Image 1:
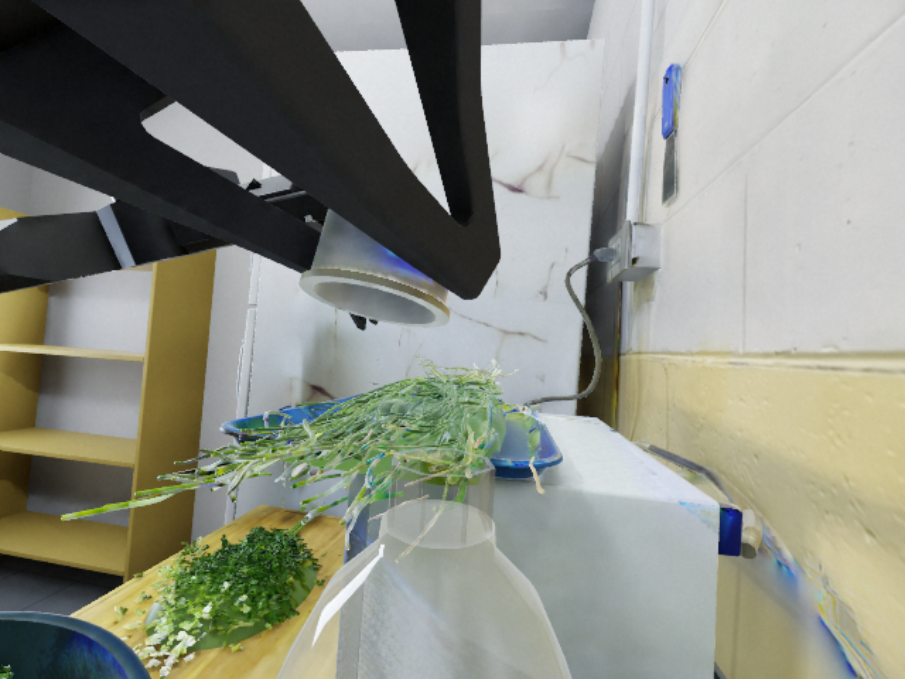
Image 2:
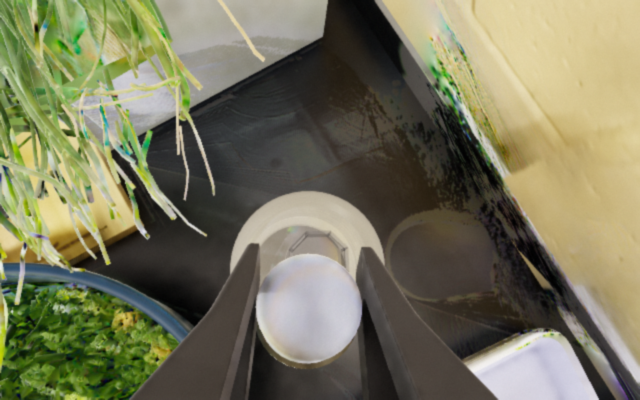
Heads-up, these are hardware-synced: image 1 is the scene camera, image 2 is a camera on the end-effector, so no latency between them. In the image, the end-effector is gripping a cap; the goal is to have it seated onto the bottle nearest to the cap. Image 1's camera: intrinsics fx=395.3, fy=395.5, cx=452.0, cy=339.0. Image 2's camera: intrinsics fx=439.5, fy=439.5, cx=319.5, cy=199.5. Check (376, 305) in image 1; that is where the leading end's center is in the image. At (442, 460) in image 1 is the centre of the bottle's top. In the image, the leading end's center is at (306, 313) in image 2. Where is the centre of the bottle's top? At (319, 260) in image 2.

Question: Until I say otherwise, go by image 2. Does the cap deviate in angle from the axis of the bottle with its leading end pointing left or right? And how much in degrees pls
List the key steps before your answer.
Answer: Leading end at (306, 313)
10 mm back along its center line: (308, 308)
If it were straight, that would be at (308, 316)
The difference has a component of 0.0 px right
At about 3.41 px/mm, that's 0.0 / 3.41 = 0.0 mm
Its tail end leans asin(0.0 / 10) = 0° that way
Answer: 0°
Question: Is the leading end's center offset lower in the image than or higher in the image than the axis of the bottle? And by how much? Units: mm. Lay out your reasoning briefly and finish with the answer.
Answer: Leading end at (306, 313), bottle at (319, 260)
Gap along the axis ≈ 35.1 mm
Pushed straight on, it lands at (302, 306)
Its miss has a component of 46.3 px down in the image
Scale that way ≈ 2.56 px/mm
Offset = 46.3 / 2.56 = 18.1 mm
Answer: 18.1 mm lower
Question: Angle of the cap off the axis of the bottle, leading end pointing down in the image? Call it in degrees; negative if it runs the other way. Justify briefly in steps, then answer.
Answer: Leading end at (306, 313)
10 mm back along its center line: (308, 308)
If it were straight, that would be at (308, 316)
The difference has a component of 7.2 px up in the image
At about 3.52 px/mm, that's 7.2 / 3.52 = 2.0 mm
Its tail end leans asin(2.0 / 10) = 12° that way, so its leading end points down in the image
Answer: 12
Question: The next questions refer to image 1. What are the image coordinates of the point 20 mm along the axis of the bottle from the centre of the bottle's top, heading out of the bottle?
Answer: (448, 377)
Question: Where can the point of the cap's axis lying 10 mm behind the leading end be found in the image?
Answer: (386, 263)
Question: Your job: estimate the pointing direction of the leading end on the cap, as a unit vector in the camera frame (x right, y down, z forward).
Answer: [-0.20, 0.96, -0.19]
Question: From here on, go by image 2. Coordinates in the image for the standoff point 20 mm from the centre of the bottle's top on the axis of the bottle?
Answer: (323, 257)
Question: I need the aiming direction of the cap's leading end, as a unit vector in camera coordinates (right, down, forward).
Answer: [-0.07, 0.37, 0.92]
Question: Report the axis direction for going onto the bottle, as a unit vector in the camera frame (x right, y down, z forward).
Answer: [-0.07, 0.18, 0.98]
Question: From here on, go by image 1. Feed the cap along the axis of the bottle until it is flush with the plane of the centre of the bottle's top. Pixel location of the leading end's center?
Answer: (364, 467)
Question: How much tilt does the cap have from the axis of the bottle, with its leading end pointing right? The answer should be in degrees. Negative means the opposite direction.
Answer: -9
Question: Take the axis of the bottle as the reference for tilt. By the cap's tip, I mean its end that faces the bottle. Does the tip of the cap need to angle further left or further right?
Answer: Further right
